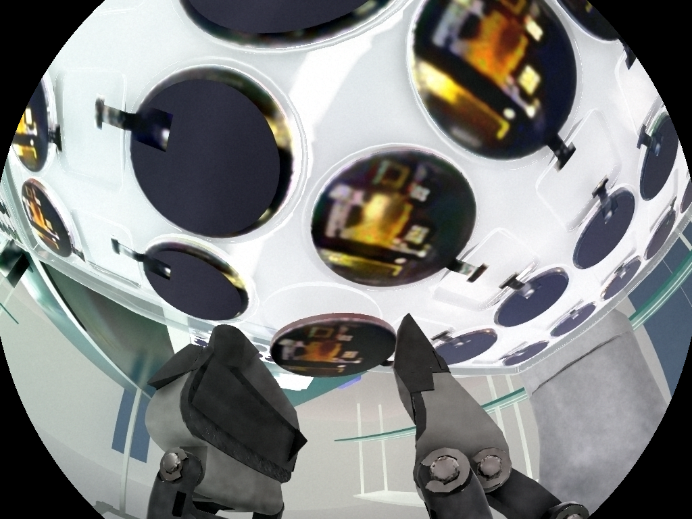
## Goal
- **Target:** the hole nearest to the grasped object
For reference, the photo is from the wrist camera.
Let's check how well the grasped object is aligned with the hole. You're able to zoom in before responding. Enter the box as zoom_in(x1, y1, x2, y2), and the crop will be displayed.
zoom_in(210, 170, 500, 460)
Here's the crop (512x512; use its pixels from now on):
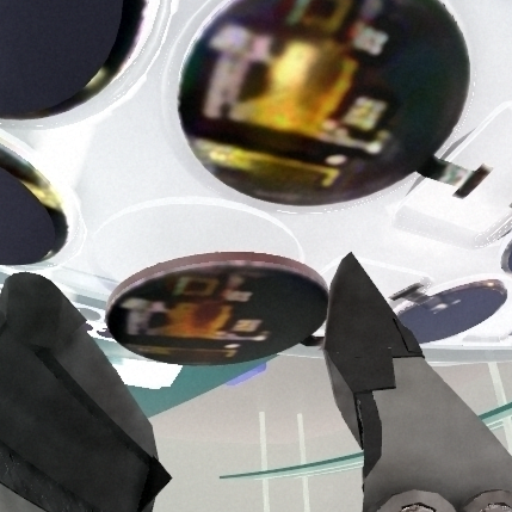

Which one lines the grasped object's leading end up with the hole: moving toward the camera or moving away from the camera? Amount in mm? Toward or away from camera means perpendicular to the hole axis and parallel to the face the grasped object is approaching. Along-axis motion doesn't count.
3.9 mm away

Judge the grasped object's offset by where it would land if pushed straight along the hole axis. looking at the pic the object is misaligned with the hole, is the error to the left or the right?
to the right

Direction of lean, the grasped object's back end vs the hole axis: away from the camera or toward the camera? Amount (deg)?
3 deg toward

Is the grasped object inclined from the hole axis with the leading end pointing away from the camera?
Yes

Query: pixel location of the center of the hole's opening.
(195,272)

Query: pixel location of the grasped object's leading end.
(218,313)

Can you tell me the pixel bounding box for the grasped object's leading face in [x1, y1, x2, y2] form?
[106, 248, 328, 355]

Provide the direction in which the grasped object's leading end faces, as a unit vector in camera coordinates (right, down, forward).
[-0.12, -0.66, 0.74]

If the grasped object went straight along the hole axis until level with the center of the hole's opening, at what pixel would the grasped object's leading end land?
(218,263)
